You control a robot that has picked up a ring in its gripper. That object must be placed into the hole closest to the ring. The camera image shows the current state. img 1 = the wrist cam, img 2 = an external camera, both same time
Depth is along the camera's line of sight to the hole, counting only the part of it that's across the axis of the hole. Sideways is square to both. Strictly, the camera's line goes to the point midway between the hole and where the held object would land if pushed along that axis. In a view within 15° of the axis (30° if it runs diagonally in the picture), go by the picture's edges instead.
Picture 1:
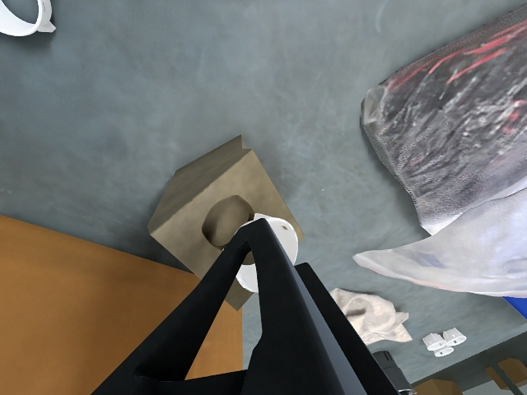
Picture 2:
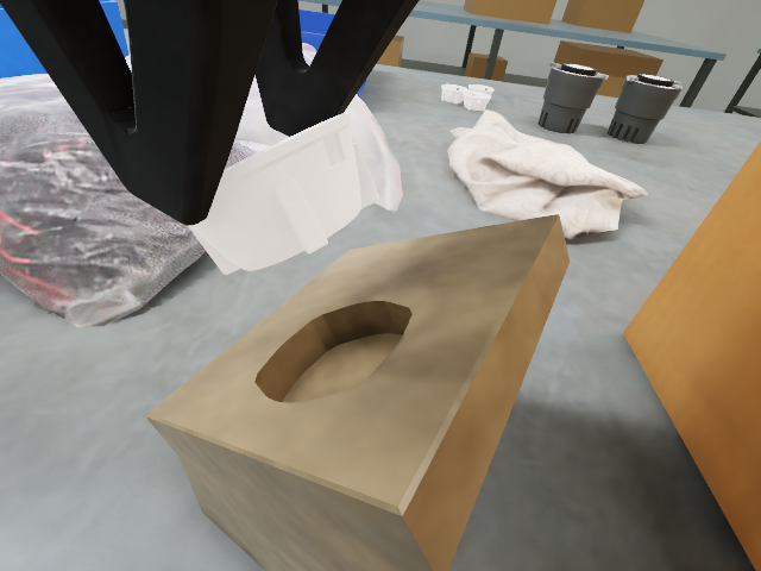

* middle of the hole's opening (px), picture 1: [231, 223]
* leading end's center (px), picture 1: [252, 244]
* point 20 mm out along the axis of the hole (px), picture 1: [245, 233]
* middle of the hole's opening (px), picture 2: [333, 344]
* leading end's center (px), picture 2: [302, 236]
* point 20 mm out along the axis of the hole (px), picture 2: [292, 268]
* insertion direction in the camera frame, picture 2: [0.38, 0.85, 0.37]
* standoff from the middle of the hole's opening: 25 mm
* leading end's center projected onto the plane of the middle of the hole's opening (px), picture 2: [350, 331]
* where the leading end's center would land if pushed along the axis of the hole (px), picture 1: [233, 230]
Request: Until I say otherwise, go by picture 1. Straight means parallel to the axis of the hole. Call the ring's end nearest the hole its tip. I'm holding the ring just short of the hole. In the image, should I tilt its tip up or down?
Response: Up
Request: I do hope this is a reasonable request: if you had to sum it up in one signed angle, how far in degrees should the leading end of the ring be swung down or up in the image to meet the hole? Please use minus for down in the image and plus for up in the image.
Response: +2°
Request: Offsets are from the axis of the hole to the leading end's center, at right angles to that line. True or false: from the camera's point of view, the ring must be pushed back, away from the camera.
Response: False
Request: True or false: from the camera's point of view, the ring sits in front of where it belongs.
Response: False
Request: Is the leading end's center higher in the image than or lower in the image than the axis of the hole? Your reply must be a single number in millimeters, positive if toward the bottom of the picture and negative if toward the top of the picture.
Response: 3
